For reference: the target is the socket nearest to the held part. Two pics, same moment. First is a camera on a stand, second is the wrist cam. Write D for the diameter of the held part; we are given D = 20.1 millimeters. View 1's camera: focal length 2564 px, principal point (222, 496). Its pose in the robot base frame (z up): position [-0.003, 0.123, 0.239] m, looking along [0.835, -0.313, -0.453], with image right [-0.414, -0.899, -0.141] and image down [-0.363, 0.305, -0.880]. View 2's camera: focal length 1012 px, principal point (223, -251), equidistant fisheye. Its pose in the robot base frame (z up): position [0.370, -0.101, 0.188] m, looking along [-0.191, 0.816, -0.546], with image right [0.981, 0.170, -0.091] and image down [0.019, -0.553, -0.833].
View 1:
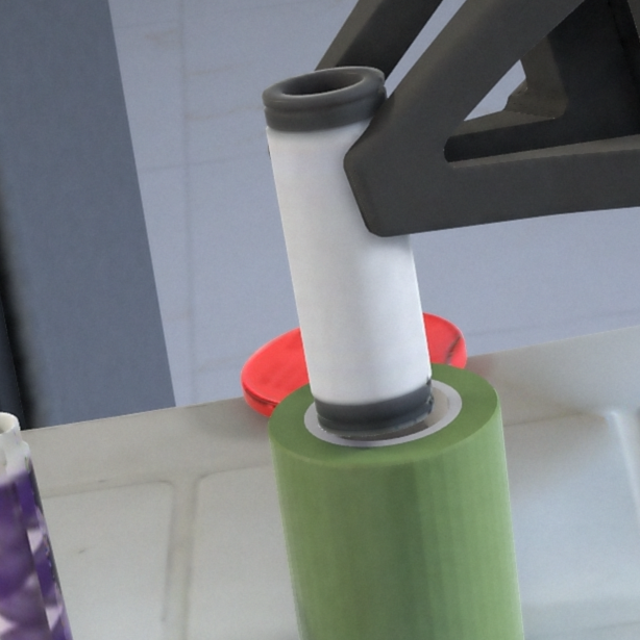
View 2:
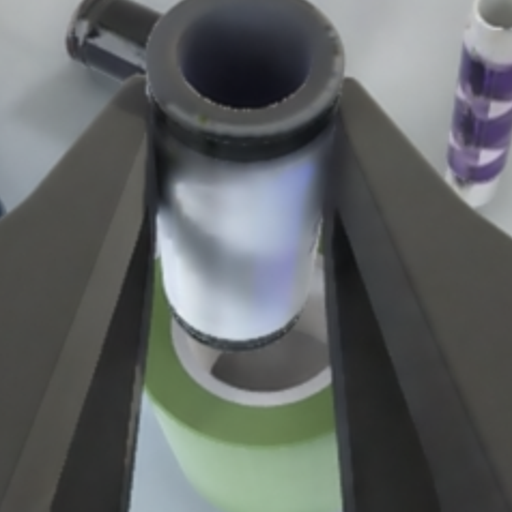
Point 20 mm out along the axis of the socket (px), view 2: (256, 258)
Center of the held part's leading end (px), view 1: (376, 414)
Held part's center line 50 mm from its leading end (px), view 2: (244, 93)
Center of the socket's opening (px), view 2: (266, 320)
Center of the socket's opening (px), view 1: (382, 410)

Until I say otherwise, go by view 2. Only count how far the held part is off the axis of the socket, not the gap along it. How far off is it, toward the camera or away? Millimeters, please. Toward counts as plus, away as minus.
-4 mm

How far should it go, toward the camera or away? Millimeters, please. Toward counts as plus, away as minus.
+4 mm
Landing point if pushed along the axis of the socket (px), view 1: (378, 425)
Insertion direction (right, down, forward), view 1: [0.14, 0.88, 0.45]
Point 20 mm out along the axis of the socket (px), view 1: (369, 302)

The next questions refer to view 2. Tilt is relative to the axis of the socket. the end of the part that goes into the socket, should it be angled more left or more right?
right
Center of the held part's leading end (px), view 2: (236, 291)
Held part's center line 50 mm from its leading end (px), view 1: (329, 125)

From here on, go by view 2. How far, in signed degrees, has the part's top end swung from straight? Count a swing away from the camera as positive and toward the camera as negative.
-2.1°
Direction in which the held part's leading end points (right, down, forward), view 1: [0.17, 0.91, 0.37]
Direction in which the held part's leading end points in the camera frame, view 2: [0.00, 0.82, 0.57]
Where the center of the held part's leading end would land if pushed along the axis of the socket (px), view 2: (238, 297)
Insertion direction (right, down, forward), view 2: [0.09, 0.83, 0.55]
